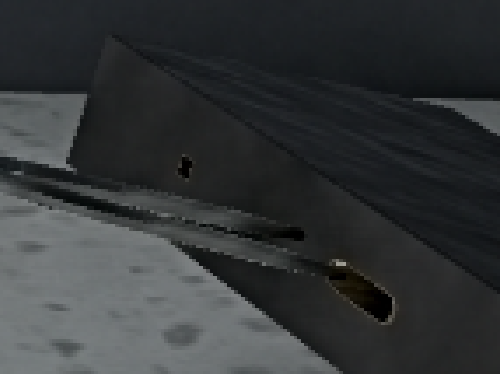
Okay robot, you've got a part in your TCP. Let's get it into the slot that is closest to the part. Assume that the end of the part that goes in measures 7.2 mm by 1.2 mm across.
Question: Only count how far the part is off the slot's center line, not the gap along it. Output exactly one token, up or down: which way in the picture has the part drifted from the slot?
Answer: up
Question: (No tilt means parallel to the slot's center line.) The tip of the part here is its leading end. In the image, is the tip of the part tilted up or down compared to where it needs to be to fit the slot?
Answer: down
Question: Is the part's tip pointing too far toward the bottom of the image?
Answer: Yes
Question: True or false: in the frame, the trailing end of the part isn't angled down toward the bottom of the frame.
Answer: True
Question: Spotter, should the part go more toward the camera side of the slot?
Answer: Yes
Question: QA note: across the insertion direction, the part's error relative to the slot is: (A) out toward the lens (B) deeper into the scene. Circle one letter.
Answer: B
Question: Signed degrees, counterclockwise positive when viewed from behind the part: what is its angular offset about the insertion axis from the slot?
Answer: -6
